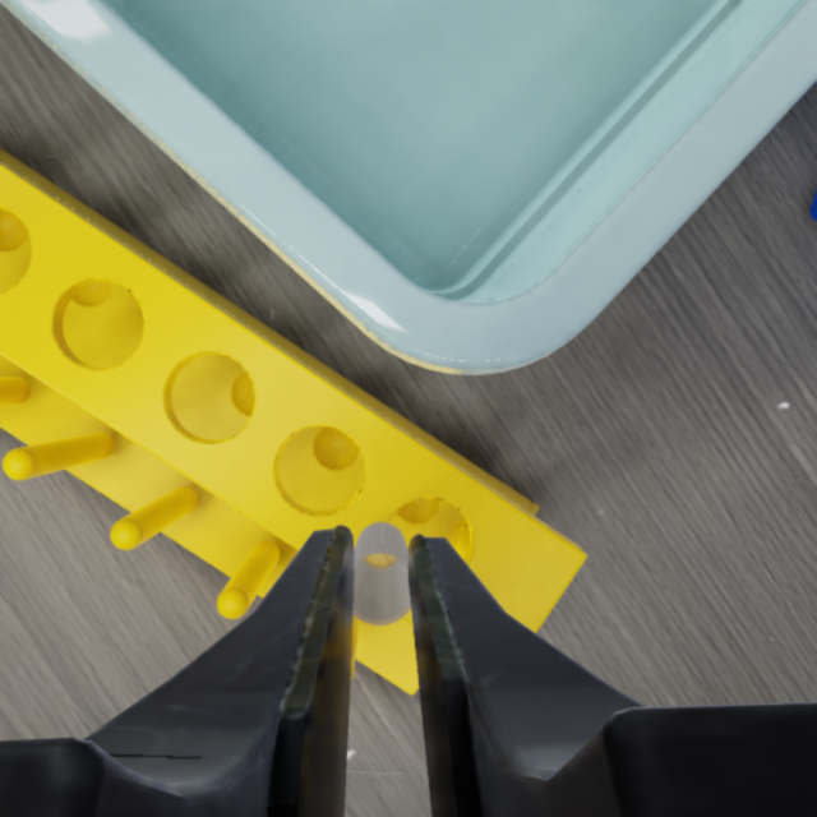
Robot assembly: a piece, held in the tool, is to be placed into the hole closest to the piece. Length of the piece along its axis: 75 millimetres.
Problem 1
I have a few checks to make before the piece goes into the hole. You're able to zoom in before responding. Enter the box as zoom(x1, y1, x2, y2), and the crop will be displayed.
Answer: zoom(200, 370, 480, 650)
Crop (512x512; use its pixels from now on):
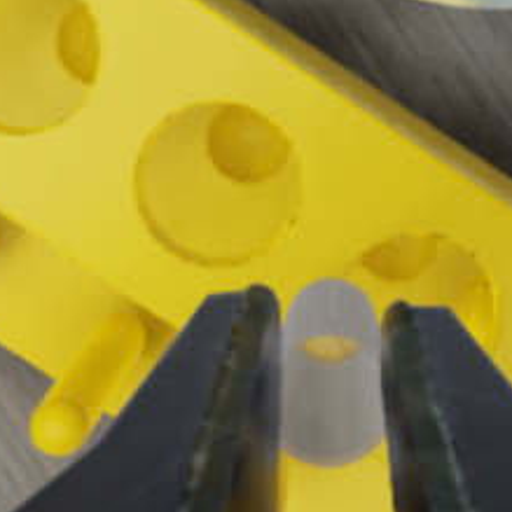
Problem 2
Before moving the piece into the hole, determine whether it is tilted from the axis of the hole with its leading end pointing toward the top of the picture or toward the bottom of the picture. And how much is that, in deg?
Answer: down, 5°
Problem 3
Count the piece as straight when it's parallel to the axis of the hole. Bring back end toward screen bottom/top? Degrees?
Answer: Toward screen bottom, 5°
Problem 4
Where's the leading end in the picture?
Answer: [331, 319]
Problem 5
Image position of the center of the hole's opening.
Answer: [418, 316]
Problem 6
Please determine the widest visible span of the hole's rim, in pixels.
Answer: 164 px
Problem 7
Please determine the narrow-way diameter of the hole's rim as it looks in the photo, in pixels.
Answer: 161 px
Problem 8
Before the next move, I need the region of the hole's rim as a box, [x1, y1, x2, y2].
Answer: [336, 235, 499, 396]
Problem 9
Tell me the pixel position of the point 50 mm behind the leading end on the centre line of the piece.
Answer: [329, 363]
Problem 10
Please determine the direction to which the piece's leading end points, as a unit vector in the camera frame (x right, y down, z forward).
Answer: [-0.03, 0.06, 1.00]
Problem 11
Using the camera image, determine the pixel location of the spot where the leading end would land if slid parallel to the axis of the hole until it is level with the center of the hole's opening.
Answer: [331, 314]
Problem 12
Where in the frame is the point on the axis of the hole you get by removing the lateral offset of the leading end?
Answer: [419, 321]
